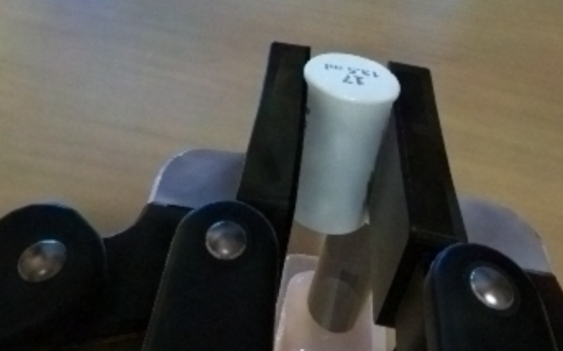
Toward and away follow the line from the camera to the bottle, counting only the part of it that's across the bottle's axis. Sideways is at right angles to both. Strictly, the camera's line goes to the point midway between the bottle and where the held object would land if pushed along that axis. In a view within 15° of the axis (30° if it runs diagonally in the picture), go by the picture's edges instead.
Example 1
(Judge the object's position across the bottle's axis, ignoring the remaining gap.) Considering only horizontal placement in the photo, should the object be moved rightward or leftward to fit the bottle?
It should be moved rightward.
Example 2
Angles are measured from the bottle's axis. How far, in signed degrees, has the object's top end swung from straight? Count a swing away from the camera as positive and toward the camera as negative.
+12°
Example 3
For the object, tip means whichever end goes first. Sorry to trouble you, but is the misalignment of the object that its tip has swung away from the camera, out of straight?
No
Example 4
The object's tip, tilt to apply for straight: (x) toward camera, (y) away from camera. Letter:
y
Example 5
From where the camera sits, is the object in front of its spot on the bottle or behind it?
in front
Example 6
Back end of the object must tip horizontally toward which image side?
Right
